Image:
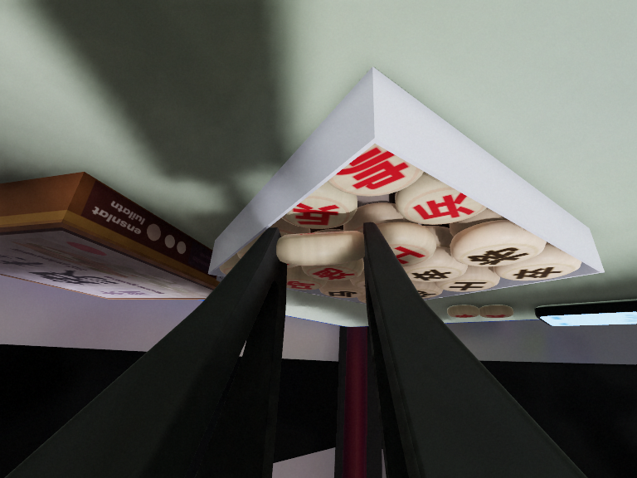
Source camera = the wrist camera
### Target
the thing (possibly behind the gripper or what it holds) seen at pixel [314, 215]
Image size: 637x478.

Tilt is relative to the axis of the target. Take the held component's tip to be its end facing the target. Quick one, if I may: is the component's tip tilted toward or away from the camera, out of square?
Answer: Toward

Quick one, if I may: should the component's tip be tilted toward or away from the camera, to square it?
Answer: Away

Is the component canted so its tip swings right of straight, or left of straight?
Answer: Left

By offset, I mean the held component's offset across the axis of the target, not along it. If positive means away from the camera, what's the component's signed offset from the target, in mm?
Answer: -4.5 mm

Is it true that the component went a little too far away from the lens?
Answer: No

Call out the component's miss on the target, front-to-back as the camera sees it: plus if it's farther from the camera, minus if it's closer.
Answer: -4.5 mm

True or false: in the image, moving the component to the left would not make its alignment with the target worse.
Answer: True
